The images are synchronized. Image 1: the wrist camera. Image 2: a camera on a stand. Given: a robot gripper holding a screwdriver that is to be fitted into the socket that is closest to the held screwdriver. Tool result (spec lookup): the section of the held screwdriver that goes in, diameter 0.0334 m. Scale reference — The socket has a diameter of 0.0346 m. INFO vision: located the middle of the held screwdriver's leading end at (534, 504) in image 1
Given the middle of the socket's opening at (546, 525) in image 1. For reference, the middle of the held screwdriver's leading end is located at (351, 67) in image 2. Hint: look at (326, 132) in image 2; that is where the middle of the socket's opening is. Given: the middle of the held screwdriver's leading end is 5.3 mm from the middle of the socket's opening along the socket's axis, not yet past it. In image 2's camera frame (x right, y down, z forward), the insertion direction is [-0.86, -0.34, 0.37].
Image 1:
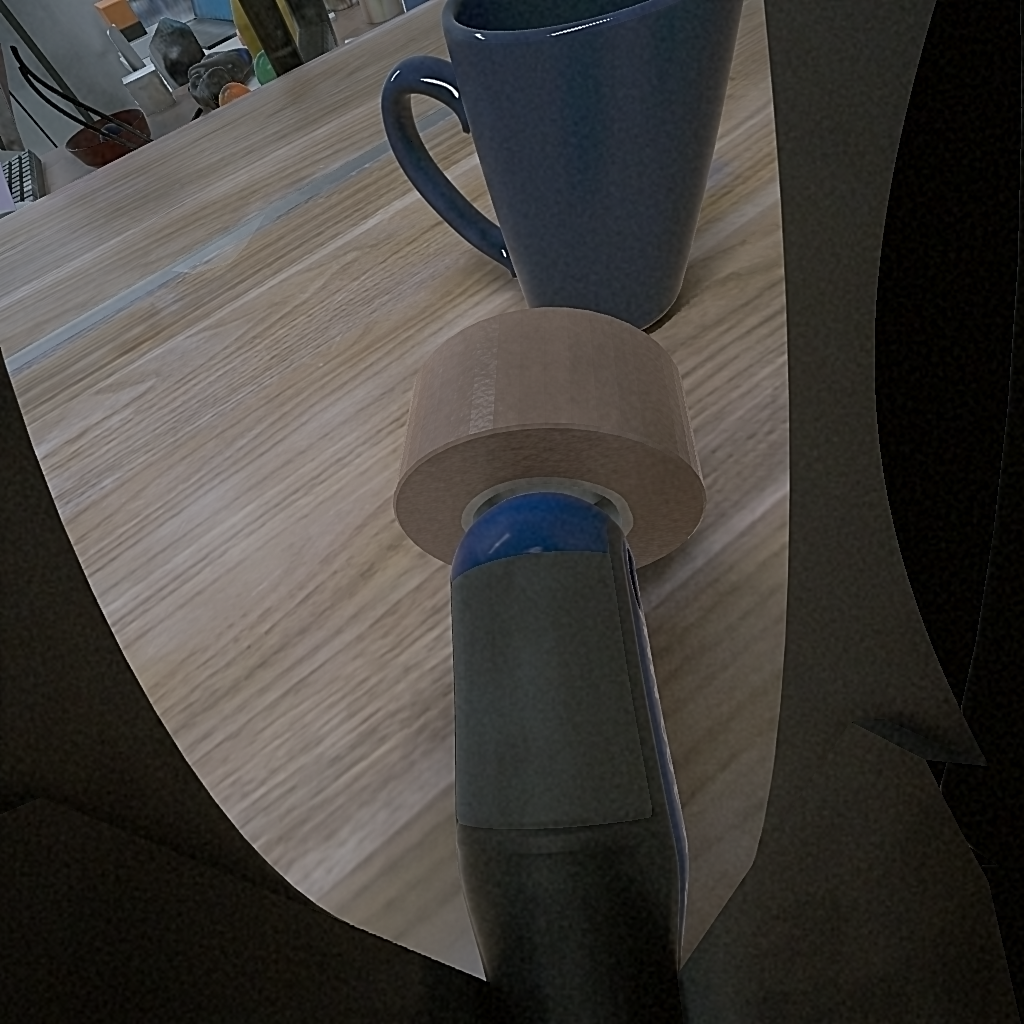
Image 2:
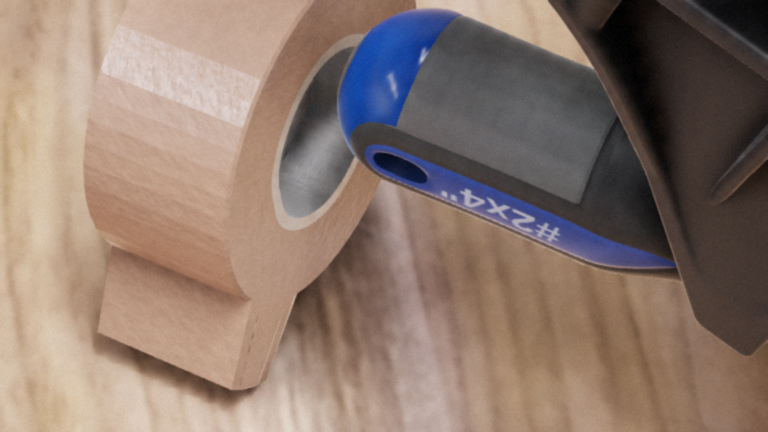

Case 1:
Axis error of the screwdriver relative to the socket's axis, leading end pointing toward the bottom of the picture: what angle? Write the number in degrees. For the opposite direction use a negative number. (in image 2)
-1
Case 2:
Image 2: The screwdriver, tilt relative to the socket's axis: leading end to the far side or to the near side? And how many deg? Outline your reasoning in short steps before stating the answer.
Leading end at (351, 67)
50 mm back along its center line: (596, 169)
If it were straight, that would be at (590, 158)
The difference has a component of 12.0 px to the far side
At about 1.74 px/mm, that's 12.0 / 1.74 = 6.9 mm
Its back end leans asin(6.9 / 50) = 8° that way, so its leading end points to the near side
So: near side, 8°
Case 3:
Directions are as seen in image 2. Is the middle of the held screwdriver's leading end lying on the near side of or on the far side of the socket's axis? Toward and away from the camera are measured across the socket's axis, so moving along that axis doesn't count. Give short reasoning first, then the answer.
Image 2: leading end at (351, 67), socket at (326, 132)
Image 1: leading end at (534, 504), socket at (546, 525)
Let g be the gap along the axis, d the offset away from image 2's camera, and s the offset downward in image 2
s ≈ -13.0 mm
In image 2 it looks -0.1 mm out along the axis: 0.92 g + 0.39 d = -0.1
In image 1 it looks -2.3 mm across the axis (right is positive): 0.8 d - 0.6 s = -2.3
Solving: g = 5.2 mm, d = -12.6 mm
So: near side
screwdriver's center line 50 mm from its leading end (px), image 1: (565, 793)
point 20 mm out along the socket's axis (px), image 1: (547, 607)
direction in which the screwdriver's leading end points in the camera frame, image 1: [-0.07, -0.90, 0.42]
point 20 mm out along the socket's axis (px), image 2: (418, 168)
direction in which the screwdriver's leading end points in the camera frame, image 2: [-0.89, -0.38, 0.23]
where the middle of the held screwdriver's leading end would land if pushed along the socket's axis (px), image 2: (327, 58)
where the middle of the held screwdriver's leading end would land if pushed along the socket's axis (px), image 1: (534, 482)
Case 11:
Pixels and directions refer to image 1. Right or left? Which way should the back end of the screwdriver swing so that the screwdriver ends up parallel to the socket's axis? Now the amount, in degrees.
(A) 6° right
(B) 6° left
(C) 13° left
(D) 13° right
B
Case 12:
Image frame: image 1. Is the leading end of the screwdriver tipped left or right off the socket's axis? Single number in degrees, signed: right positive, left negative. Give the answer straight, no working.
-6
